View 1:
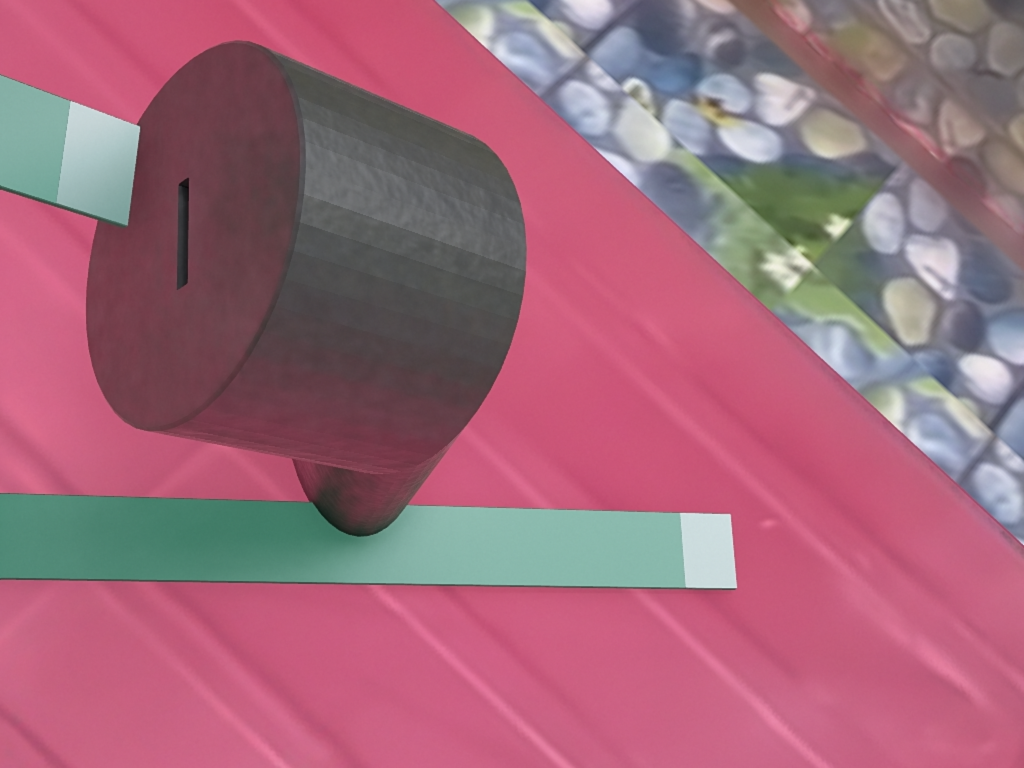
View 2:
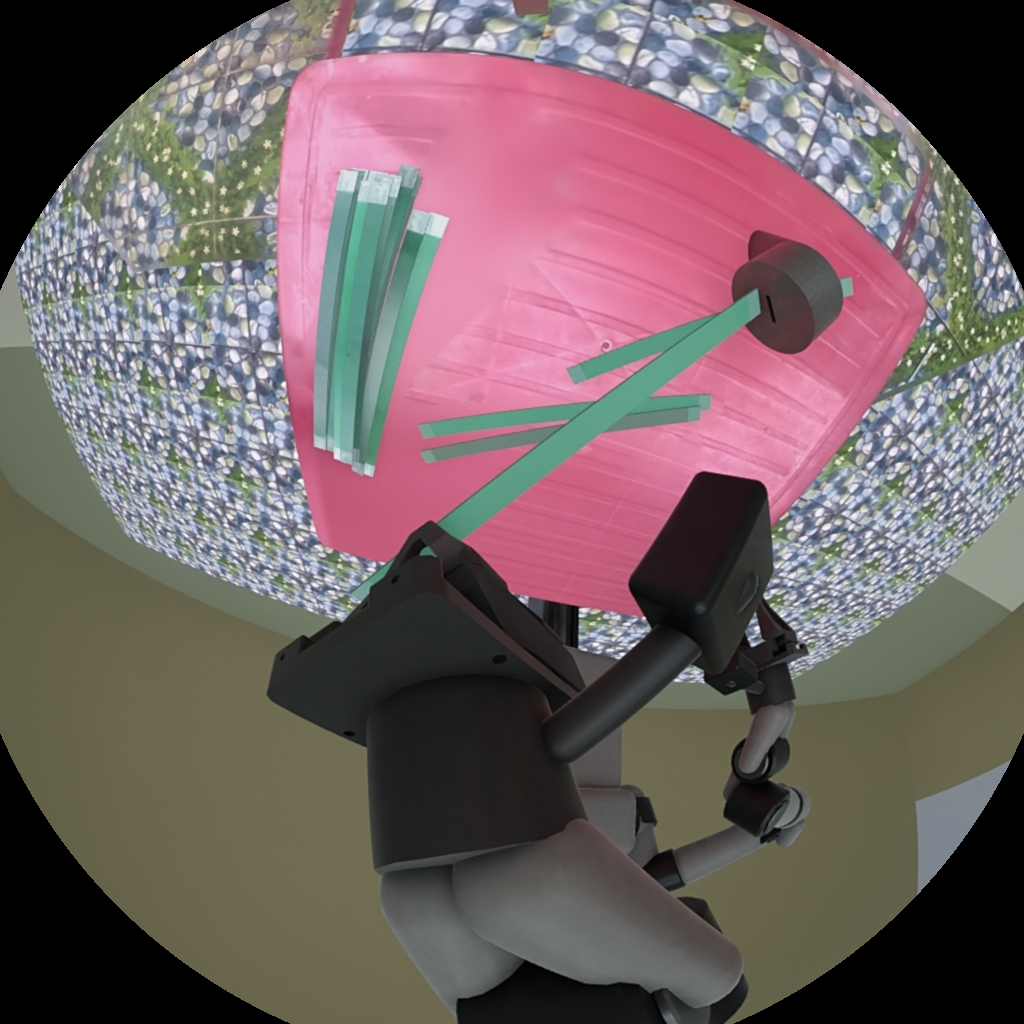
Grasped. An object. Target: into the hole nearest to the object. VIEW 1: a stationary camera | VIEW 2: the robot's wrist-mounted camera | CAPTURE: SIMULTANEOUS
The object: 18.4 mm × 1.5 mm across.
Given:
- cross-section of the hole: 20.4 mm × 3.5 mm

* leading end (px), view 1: (131, 176)
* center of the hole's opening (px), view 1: (183, 232)
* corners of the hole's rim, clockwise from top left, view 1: (178, 184), (189, 176), (187, 283), (176, 290)
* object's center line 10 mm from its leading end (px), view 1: (78, 158)
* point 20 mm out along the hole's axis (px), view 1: (74, 200)
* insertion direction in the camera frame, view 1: [0.72, 0.19, 0.67]
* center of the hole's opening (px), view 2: (771, 309)
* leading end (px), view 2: (758, 300)
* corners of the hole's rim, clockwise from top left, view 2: (765, 295), (769, 295), (776, 323), (772, 322)
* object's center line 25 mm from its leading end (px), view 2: (737, 315)
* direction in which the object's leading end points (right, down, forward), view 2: [0.79, -0.61, -0.01]
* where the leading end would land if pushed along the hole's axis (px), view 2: (764, 296)
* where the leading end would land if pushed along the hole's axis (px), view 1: (175, 190)
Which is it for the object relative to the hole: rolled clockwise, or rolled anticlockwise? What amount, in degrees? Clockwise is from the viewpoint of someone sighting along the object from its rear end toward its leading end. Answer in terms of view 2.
9° clockwise
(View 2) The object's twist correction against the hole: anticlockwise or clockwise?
The twist correction is anticlockwise.
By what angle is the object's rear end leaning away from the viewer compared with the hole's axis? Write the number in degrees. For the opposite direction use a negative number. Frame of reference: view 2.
-1
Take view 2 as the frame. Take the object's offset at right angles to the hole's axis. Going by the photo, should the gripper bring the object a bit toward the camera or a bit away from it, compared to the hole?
A bit away from the camera, 2.6 mm.
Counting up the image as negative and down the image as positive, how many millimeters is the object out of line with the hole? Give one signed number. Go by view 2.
-9.4 mm
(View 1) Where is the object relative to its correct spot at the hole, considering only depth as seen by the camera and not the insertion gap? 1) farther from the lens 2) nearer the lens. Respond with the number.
1
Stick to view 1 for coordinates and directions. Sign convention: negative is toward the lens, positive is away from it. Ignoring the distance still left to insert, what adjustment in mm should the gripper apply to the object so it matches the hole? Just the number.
-7.2
